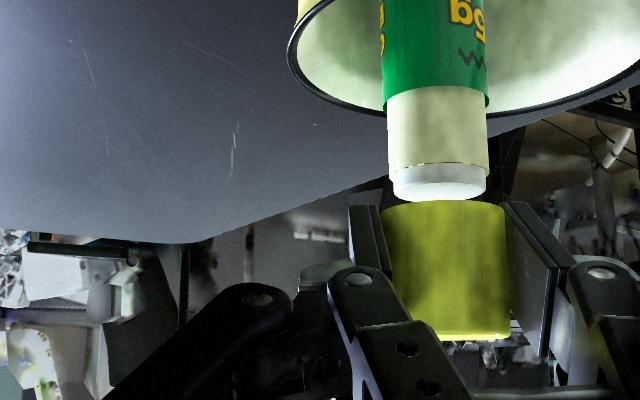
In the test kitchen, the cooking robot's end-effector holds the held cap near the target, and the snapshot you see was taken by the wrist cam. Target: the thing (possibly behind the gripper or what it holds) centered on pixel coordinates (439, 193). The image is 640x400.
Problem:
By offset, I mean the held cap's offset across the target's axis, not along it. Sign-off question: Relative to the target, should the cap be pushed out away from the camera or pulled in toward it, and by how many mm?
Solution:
Out away from the camera, 17.2 mm
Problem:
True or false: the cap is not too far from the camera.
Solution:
True
